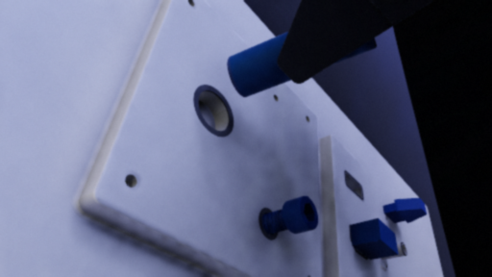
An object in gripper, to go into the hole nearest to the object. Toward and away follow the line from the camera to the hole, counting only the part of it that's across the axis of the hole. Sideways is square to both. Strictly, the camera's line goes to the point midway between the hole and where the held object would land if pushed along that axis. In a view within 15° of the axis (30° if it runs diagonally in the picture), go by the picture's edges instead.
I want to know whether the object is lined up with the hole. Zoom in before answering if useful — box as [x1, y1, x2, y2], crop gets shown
[160, 10, 300, 150]
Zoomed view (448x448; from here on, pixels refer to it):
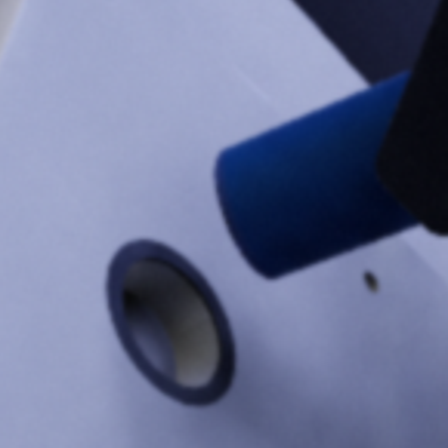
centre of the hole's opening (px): (174, 321)
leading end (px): (246, 216)
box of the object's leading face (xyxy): [211, 150, 278, 281]
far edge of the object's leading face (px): (264, 205)
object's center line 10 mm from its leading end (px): (323, 185)
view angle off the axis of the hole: 54°
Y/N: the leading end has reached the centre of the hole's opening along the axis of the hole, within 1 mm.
no
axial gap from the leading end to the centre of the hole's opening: 14.6 mm
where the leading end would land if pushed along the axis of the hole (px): (157, 268)
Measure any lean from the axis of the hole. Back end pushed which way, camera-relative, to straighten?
Toward the camera.
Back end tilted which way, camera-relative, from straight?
Away from the camera.
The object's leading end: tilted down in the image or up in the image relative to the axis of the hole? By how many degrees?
up, 8°
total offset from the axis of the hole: 7.2 mm
